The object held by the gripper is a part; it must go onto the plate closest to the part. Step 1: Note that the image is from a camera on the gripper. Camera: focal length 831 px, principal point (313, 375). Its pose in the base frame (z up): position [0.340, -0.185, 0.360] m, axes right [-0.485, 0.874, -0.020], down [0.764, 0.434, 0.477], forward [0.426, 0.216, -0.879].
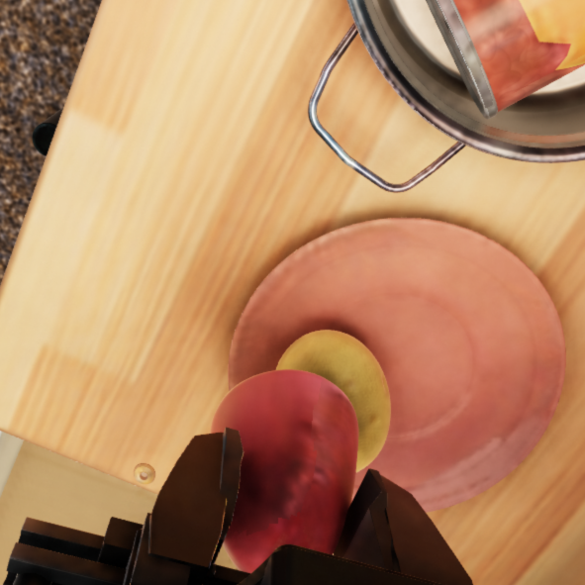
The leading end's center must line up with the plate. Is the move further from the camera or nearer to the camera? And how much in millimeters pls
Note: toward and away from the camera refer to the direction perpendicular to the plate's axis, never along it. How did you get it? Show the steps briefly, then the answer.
Leading end at (287, 430), plate at (395, 376)
Gap along the axis ≈ 33.8 mm
Pushed straight on, it lands at (292, 368)
Its miss has a component of 10.5 px nearer to the camera
Scale that way ≈ 3.01 px/mm
Offset = 10.5 / 3.01 = 3.5 mm
Final answer: 3.5 mm further

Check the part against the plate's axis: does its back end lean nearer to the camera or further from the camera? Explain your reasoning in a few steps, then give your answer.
If it were straight, the part would be seen about 32° from end-on
It's seen about 41° from end-on
Its back end leans 41 - 32 = 9° further from the camera, so its leading end points nearer to the camera
Final answer: Further

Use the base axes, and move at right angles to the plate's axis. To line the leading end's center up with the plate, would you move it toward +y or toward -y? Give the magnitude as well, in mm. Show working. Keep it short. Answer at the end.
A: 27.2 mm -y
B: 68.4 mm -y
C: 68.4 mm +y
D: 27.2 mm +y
Move to the right ≈ 29.8 mm, along [-0.52, 0.85, 0.00]
Move further from the camera ≈ 3.5 mm, along [0.85, 0.52, 0.00]
y: 29.8 × 0.85 + 3.5 × 0.52 = 27.2 mm
Final answer: D

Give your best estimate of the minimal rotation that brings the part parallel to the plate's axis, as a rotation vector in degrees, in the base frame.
[5, -8, 0]

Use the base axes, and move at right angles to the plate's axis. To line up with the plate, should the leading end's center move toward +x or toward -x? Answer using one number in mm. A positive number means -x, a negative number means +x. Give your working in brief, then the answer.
Move to the right ≈ 29.8 mm, along [-0.52, 0.85, 0.00]
Move further from the camera ≈ 3.5 mm, along [0.85, 0.52, 0.00]
x: 29.8 × -0.52 + 3.5 × 0.85 = -12.5 mm
Final answer: 12.5

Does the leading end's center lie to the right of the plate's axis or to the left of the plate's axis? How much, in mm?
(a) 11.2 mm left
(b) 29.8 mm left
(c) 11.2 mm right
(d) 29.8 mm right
b

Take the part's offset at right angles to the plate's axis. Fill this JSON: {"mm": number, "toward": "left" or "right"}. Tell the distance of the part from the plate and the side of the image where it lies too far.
{"mm": 29.8, "toward": "left"}

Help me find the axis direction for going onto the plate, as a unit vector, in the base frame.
[0.00, 0.00, -1.00]

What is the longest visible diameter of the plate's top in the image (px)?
291

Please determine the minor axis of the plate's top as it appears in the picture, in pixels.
256

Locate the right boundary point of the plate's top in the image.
(542, 372)

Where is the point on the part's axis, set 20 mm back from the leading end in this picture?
(283, 486)

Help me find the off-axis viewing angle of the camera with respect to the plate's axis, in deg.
29

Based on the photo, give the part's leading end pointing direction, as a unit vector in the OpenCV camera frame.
[0.02, -0.61, 0.79]

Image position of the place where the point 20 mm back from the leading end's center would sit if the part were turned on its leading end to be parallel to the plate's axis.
(283, 476)
